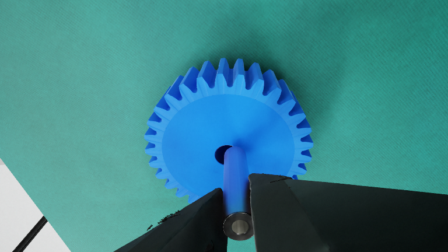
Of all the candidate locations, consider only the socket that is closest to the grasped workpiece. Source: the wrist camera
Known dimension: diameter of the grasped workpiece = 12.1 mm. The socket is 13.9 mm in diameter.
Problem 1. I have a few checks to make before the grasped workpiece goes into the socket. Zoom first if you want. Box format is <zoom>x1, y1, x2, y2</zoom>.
<zoom>180, 110, 300, 230</zoom>
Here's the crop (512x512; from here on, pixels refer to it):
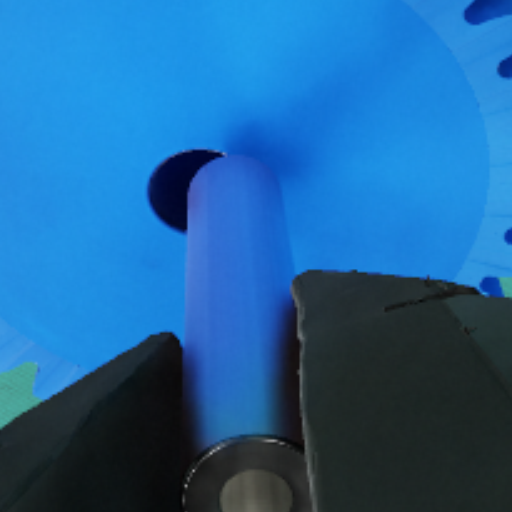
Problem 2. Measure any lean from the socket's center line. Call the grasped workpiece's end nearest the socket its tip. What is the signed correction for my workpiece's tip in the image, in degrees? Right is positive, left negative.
2°
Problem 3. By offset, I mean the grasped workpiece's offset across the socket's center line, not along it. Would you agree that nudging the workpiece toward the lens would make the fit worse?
Yes
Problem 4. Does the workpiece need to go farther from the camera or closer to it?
Farther from the camera, by 4.3 mm.
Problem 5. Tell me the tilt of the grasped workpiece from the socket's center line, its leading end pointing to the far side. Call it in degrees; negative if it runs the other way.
11
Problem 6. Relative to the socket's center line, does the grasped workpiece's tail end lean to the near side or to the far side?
Near side
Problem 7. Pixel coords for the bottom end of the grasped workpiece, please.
(235, 196)
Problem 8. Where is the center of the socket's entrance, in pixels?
(201, 194)
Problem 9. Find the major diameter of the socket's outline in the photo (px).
101
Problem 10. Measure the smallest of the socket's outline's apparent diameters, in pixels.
82
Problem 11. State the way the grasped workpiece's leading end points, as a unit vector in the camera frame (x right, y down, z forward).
[0.01, -0.32, 0.95]
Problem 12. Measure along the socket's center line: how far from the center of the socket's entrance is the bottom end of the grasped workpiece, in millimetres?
5.9 mm
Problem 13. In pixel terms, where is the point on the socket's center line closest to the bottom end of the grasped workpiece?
(200, 221)
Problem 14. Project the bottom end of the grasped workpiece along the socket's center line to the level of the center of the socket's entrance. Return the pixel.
(235, 169)
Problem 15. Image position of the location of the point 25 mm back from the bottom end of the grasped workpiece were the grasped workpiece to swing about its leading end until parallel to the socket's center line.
(233, 339)
